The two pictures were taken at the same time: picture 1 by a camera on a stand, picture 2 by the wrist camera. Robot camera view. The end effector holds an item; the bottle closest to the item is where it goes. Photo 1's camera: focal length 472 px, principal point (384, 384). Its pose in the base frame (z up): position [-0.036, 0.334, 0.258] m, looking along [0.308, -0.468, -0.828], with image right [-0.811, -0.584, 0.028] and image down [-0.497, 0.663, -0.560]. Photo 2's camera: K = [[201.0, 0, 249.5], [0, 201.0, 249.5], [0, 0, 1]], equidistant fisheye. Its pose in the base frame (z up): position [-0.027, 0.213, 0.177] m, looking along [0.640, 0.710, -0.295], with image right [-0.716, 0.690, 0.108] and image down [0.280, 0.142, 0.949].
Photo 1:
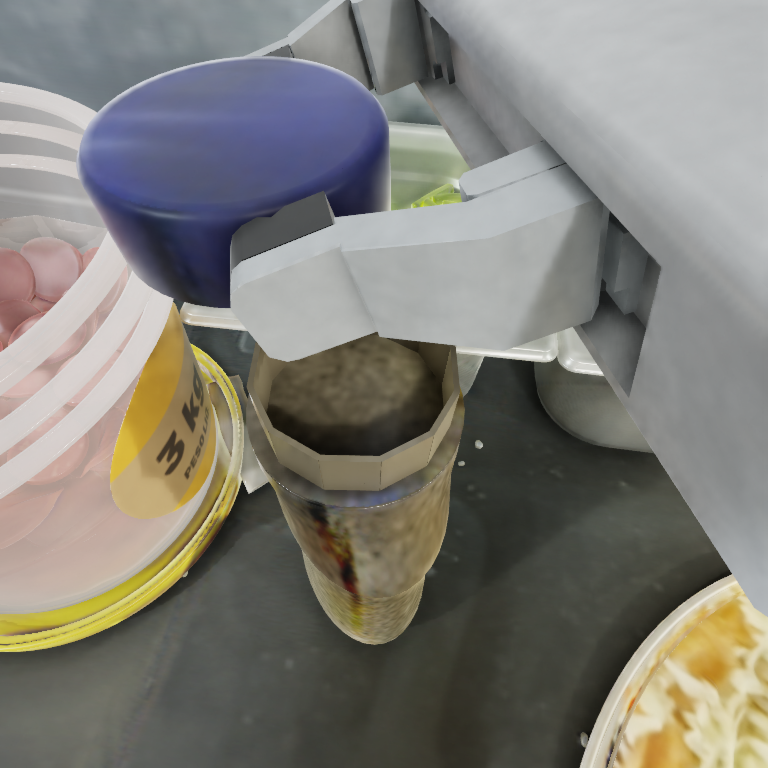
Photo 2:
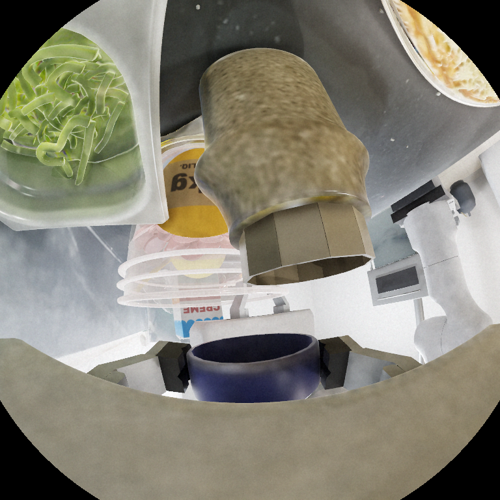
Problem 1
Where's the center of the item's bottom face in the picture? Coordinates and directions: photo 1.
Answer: (259, 214)
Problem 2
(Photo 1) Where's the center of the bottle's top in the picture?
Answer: (354, 366)
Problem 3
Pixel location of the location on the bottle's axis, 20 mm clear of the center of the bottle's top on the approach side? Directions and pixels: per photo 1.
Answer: (352, 308)
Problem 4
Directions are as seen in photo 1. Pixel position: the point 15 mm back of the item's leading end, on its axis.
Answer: (241, 147)
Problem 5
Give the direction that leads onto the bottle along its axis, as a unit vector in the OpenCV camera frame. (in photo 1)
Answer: [-0.03, 0.56, 0.83]
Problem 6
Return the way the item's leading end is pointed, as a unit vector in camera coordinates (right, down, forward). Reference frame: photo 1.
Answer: [0.02, 0.56, 0.83]
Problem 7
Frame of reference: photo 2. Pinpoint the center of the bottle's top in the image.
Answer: (309, 274)
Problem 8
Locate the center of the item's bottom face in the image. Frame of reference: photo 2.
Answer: (252, 345)
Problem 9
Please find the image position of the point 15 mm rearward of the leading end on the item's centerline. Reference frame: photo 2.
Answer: (255, 375)
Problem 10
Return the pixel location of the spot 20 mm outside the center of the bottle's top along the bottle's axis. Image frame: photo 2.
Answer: (317, 326)
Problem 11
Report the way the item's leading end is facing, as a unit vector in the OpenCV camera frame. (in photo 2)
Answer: [-0.10, -0.96, 0.25]
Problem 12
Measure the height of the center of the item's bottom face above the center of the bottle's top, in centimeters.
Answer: 2.61
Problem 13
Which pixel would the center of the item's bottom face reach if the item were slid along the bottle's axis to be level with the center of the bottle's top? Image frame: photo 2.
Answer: (245, 287)
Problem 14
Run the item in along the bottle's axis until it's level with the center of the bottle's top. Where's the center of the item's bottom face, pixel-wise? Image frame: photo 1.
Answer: (278, 299)
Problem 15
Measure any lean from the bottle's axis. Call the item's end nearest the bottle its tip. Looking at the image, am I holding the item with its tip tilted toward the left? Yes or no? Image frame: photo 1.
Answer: No
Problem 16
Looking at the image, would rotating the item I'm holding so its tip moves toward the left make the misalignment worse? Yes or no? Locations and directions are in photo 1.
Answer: No
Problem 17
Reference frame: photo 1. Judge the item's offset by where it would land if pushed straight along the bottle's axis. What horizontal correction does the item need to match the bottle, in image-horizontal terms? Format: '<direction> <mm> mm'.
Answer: right 16.4 mm
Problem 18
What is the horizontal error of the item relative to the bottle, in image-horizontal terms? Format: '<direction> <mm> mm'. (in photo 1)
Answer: left 16.4 mm
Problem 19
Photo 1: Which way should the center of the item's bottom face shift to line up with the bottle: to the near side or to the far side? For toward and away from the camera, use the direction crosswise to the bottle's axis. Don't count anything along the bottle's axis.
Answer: near side
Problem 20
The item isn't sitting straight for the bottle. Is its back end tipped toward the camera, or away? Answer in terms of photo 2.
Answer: Away
